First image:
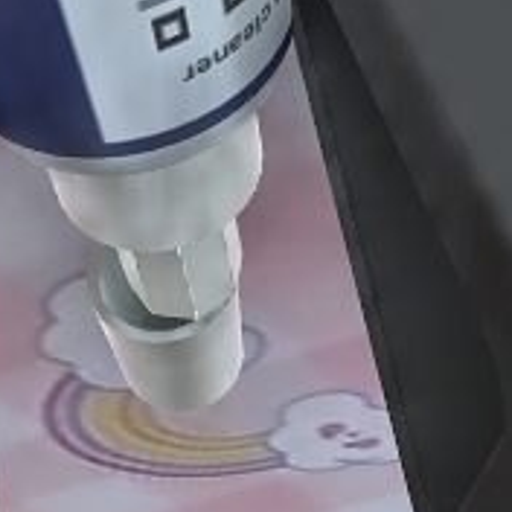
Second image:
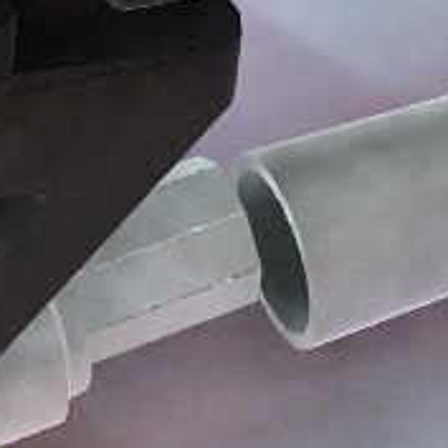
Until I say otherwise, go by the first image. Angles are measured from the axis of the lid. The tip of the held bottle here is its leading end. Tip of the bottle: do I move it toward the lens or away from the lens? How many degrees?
Away from the lens, 2°
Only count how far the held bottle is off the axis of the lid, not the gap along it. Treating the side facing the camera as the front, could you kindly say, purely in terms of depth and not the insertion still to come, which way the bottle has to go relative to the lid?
Toward the back
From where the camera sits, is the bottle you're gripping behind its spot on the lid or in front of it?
In front
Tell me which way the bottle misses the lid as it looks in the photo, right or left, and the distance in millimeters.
Right, 3.0 millimeters
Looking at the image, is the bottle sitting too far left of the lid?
No
